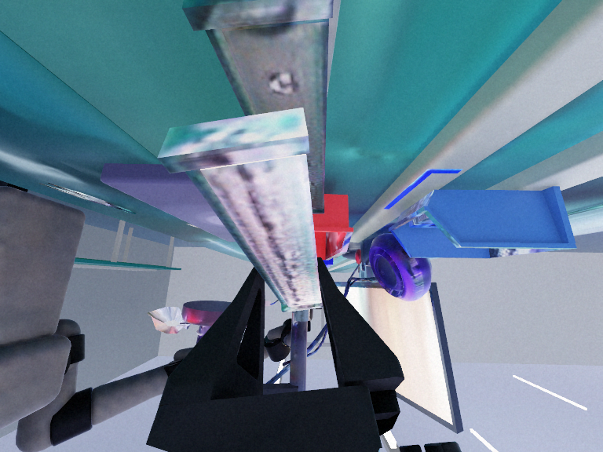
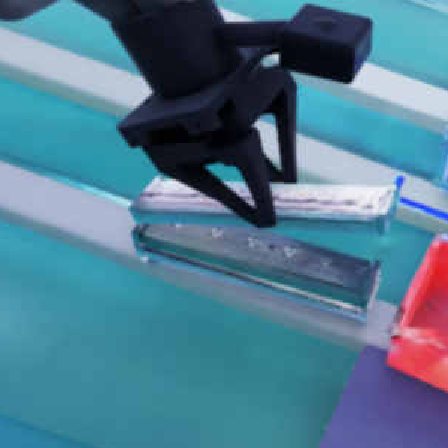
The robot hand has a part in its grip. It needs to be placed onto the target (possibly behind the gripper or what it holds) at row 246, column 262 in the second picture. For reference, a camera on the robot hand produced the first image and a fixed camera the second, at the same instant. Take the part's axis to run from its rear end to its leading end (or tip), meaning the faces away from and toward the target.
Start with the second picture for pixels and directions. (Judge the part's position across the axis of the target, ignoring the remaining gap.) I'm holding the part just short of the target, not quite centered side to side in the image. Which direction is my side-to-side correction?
Leftward.
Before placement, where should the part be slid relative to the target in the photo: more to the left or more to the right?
It should be slid more to the left.
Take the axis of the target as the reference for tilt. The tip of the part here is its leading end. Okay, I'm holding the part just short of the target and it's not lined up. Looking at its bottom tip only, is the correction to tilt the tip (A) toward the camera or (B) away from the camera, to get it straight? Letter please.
B
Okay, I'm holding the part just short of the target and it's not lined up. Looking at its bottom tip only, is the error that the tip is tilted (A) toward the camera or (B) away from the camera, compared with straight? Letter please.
A
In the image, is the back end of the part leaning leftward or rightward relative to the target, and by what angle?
Leftward, 14.6°
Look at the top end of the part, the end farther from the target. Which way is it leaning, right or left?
Left
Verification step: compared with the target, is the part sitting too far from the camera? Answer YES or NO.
NO
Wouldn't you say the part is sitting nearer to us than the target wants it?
Yes
